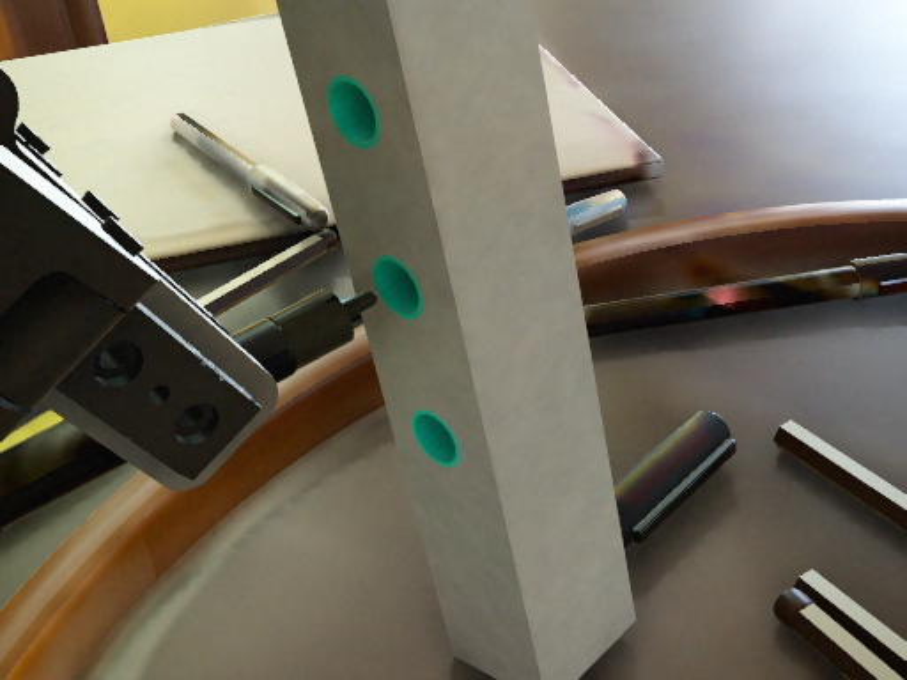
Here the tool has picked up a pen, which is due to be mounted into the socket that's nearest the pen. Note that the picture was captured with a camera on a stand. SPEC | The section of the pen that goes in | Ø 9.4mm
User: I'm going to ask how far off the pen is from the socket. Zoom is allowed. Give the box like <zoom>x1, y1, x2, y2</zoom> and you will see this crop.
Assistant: <zoom>230, 180, 450, 400</zoom>
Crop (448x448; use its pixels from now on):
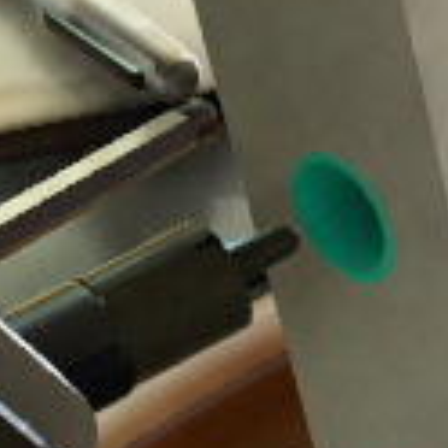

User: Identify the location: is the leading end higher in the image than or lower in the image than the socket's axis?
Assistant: Higher

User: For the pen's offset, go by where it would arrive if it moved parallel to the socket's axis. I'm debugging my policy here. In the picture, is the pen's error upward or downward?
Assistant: Upward

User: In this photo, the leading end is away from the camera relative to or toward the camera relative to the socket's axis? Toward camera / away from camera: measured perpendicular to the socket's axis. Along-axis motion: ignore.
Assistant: Toward

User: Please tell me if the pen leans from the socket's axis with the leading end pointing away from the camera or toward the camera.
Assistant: Toward

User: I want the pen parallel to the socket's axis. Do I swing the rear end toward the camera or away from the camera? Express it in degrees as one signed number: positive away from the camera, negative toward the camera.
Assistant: -13
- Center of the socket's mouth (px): (340, 218)
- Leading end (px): (298, 233)
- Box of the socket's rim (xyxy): [297, 161, 384, 273]
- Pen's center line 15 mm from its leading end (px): (135, 317)
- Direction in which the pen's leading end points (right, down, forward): [0.81, -0.45, 0.37]
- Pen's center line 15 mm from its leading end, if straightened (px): (156, 321)
